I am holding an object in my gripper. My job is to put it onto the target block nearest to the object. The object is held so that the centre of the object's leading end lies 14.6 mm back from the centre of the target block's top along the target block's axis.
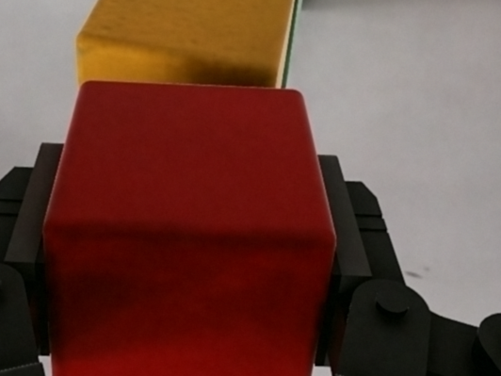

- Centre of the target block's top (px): (169, 131)
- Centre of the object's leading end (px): (187, 171)
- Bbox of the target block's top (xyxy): [73, 38, 276, 214]
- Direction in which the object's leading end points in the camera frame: [0.01, -0.49, 0.87]
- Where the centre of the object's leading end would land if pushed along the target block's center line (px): (200, 128)
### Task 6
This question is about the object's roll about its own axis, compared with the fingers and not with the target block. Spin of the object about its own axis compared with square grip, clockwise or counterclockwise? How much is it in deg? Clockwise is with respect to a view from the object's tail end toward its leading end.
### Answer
0 degrees
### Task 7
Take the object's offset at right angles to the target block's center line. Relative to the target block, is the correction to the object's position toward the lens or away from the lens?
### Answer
Away from the lens
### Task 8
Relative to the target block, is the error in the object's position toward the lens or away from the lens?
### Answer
Toward the lens
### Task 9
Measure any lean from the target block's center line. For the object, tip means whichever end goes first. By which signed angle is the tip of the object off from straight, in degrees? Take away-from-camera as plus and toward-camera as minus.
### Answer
+12°
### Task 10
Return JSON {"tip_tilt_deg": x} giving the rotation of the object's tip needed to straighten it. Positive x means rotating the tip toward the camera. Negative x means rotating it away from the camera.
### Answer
{"tip_tilt_deg": 12}
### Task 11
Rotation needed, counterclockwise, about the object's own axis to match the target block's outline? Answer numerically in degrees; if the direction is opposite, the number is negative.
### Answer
-1
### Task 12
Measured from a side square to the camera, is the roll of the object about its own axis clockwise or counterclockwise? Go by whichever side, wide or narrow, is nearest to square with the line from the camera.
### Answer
Clockwise
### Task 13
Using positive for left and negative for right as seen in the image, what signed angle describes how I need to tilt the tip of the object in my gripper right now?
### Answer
-9°
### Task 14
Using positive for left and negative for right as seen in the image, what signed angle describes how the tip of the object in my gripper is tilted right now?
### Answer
9°
